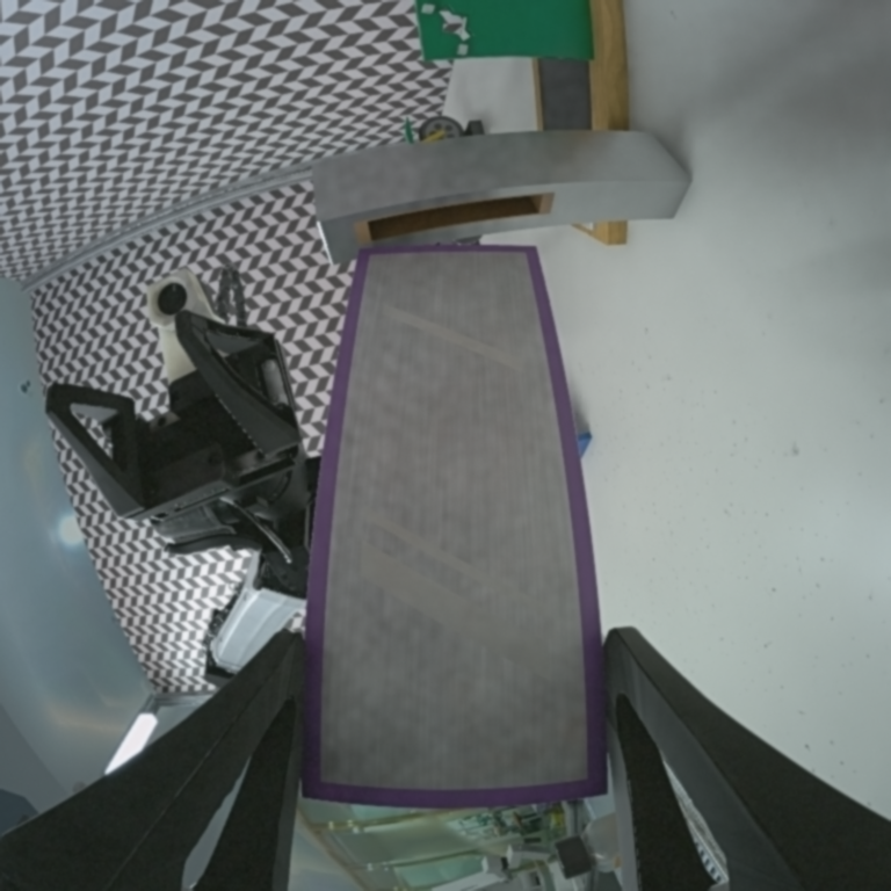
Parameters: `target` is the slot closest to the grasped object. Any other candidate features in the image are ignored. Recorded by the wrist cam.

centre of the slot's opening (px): (457, 214)
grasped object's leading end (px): (447, 253)
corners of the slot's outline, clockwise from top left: (367, 221), (542, 194), (539, 213), (371, 240)
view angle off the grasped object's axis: 36.6 degrees
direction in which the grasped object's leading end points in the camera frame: [-0.01, -0.88, 0.48]
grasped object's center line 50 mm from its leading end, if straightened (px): (483, 356)
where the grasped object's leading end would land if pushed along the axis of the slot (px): (440, 232)

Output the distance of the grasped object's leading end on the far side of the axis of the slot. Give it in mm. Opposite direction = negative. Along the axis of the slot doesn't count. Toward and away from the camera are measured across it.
+6.3

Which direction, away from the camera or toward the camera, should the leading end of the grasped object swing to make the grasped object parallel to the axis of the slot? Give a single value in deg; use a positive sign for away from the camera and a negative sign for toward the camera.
-13.1

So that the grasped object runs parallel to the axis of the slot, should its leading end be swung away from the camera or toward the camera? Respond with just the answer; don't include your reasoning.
toward

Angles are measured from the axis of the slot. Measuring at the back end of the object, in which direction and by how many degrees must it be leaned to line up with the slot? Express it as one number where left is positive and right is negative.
-10.2°

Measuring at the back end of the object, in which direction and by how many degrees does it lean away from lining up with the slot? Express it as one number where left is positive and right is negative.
+10.2°

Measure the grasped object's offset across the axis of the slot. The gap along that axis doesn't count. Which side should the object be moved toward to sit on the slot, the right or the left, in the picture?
right

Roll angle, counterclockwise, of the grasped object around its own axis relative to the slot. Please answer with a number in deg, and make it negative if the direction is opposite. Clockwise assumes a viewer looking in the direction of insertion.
-1.0

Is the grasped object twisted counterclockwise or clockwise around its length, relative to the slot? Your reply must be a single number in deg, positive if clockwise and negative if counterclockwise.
+1.0
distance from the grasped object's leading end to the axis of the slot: 11.3 mm
